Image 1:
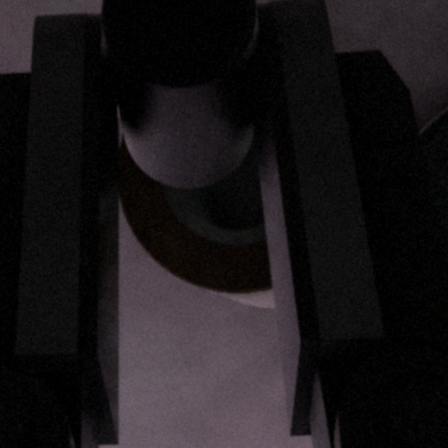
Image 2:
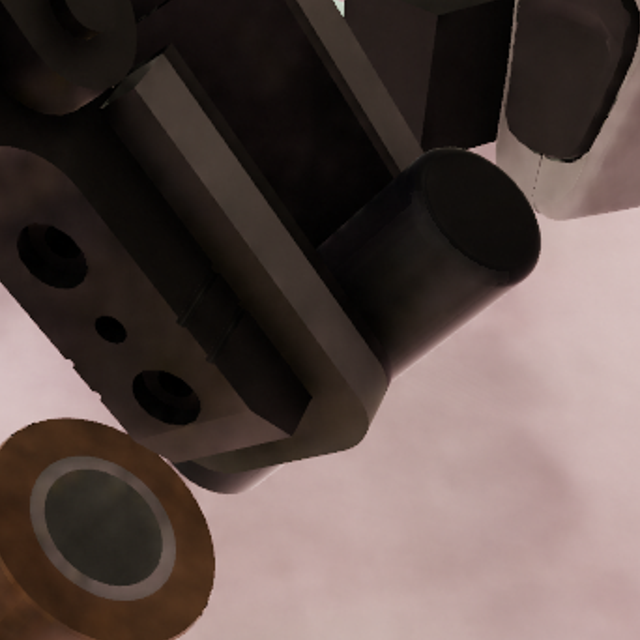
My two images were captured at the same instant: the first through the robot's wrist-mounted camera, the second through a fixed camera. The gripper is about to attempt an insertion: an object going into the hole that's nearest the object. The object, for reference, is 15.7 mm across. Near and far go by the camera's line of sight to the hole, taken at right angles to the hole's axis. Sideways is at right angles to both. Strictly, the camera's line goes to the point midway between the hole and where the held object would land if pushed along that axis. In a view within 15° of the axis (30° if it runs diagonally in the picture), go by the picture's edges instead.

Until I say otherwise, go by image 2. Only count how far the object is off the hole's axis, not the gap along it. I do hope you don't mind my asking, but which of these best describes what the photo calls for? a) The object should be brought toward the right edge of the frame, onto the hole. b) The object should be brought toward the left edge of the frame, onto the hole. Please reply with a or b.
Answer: b

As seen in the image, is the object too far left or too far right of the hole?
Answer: Too far right

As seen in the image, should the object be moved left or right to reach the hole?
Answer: Left

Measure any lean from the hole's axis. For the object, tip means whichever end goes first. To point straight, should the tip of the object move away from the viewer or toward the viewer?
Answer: toward

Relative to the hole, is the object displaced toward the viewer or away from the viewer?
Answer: Away from the viewer

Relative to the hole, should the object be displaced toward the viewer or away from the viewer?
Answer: Toward the viewer

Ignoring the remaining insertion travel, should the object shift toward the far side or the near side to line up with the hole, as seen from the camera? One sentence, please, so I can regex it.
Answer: It should shift toward the near side.
